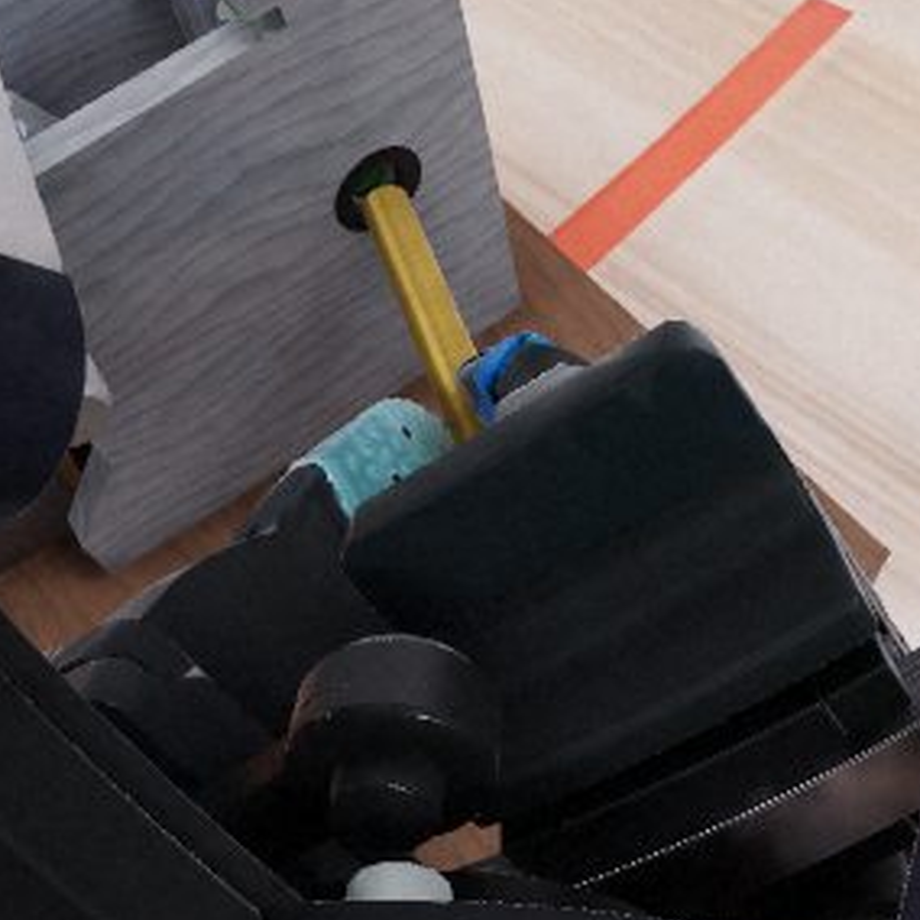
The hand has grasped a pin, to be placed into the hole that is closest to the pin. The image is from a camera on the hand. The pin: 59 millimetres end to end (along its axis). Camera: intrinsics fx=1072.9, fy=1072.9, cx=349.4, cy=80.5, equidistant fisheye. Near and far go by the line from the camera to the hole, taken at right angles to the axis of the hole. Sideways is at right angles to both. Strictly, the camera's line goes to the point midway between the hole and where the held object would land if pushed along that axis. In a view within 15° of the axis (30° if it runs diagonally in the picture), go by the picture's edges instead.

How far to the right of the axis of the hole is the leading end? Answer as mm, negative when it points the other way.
-1

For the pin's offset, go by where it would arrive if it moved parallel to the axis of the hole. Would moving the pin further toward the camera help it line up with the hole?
No

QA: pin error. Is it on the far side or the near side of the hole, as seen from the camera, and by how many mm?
Near side, 4 mm

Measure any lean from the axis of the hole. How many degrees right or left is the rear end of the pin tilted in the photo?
15° left.

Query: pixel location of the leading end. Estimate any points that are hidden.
(383, 200)

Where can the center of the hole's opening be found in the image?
(378, 189)

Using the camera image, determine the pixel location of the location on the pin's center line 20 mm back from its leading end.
(420, 289)

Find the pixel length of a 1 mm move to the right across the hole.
5.7

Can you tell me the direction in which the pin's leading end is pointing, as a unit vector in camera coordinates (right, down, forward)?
[-0.27, -0.62, 0.74]

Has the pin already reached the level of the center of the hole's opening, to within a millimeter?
no

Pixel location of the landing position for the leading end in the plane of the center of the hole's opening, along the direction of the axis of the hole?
(366, 181)

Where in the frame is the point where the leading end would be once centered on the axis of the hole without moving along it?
(395, 207)

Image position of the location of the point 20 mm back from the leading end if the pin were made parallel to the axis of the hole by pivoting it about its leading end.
(450, 273)
